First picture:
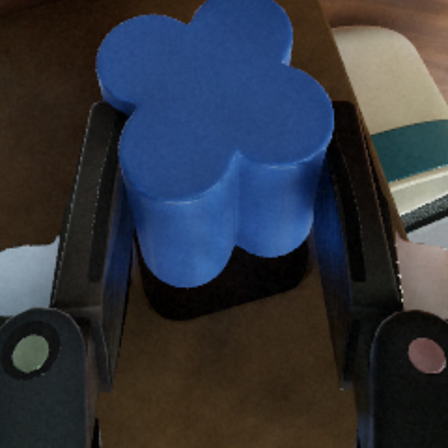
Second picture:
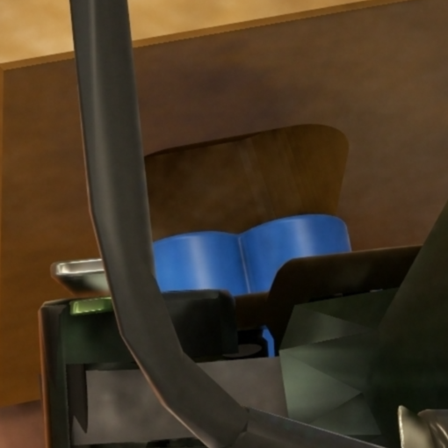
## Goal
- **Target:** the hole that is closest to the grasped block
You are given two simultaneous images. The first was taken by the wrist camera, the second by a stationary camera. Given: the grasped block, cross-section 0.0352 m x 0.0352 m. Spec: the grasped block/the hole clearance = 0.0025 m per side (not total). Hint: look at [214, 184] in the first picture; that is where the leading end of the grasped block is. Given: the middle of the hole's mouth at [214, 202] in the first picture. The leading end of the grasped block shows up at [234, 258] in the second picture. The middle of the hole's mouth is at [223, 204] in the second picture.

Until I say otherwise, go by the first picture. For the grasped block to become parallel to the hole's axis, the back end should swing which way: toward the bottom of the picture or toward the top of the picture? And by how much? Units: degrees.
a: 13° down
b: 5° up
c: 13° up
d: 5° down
a
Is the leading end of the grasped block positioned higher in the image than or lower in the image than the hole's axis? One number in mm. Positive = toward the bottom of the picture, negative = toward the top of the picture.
-1.9
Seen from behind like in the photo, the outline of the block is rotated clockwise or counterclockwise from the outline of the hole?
counterclockwise
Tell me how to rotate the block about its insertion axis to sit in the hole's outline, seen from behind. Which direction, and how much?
Clockwise, 4 degrees
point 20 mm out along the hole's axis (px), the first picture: [213, 183]
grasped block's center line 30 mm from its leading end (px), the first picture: [211, 112]
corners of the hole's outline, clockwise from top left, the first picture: [106, 134], [275, 90], [334, 277], [141, 334]
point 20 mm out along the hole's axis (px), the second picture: [256, 308]
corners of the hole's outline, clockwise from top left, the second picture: [108, 158], [356, 114], [329, 245], [98, 289]
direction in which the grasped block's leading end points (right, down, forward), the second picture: [-0.18, -0.94, 0.30]
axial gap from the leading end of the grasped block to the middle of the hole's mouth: 9.2 mm
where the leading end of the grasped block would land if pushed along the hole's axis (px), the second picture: [219, 210]
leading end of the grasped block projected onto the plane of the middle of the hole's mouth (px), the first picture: [214, 192]
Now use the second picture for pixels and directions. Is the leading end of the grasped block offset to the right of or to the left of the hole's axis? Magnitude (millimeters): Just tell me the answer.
left, 1.0 mm
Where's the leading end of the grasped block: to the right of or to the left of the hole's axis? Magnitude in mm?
left, 1.0 mm
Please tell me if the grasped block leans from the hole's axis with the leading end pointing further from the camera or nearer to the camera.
nearer
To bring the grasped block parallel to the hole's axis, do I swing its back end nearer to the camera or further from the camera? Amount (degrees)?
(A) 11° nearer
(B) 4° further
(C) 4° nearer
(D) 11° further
A
